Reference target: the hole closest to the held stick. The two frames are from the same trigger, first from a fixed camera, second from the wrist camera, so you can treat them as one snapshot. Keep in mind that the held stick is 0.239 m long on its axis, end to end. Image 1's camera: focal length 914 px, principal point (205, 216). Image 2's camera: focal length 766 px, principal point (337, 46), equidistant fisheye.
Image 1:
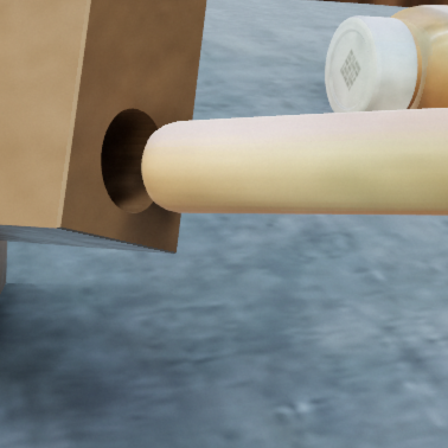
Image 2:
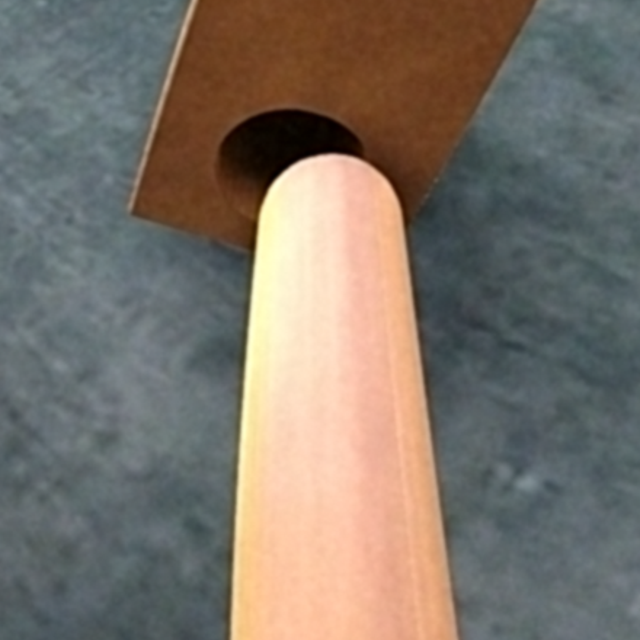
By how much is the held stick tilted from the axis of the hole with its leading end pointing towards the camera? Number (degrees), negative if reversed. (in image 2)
-1.4
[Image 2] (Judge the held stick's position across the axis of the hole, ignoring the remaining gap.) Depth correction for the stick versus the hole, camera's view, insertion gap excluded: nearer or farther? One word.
nearer
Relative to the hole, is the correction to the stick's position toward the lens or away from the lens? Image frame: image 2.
Toward the lens
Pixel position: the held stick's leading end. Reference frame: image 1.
(157, 167)
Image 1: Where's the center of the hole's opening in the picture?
(134, 161)
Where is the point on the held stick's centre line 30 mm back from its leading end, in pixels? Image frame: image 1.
(321, 165)
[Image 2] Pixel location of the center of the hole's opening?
(292, 173)
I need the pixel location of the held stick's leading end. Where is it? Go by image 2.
(329, 193)
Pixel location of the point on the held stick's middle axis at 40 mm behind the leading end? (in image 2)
(348, 518)
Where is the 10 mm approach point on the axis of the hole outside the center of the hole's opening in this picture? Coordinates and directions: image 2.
(290, 233)
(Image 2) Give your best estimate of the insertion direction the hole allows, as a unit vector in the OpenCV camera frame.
[-0.03, -0.48, 0.87]
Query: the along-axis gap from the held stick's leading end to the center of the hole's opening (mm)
1.5 mm
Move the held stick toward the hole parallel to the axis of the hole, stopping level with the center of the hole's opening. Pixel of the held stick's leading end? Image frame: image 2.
(329, 185)
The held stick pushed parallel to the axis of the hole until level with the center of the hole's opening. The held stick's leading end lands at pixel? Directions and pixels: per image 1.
(149, 167)
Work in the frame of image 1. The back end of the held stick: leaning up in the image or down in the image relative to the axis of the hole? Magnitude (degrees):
up, 1.5°
